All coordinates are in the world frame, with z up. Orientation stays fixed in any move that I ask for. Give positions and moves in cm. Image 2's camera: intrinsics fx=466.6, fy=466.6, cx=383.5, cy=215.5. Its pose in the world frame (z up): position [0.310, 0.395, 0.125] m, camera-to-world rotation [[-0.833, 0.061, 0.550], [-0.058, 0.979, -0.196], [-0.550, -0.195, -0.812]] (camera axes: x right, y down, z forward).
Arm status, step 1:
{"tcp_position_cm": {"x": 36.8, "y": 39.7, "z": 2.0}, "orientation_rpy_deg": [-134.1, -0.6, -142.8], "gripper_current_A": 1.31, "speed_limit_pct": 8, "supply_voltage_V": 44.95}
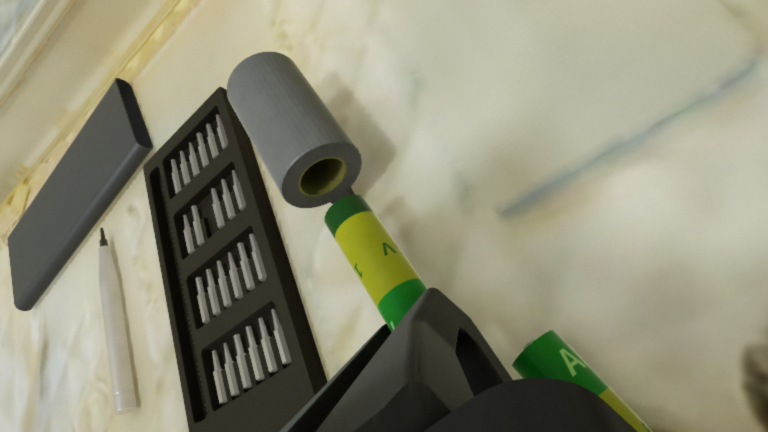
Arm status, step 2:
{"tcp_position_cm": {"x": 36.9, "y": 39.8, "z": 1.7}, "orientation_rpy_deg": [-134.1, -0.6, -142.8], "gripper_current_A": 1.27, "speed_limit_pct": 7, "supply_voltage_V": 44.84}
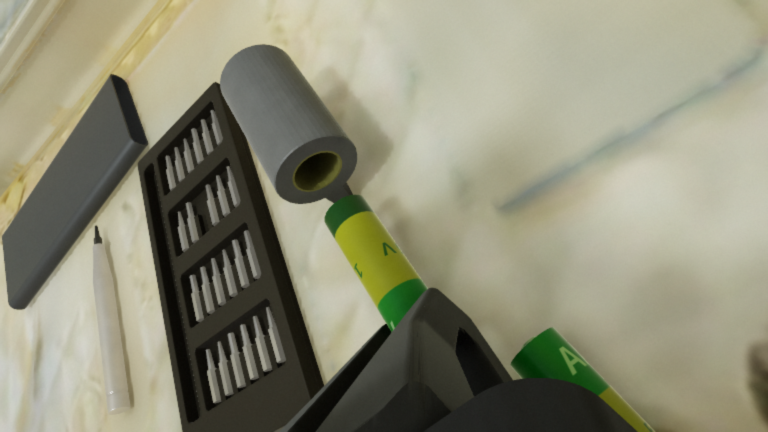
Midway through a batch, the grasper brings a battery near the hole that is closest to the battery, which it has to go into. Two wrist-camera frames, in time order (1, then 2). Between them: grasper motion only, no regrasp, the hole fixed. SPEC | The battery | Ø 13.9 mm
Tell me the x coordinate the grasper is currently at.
36.9 cm

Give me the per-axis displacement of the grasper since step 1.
{"x": 0.1, "y": 0.1, "z": -0.3}
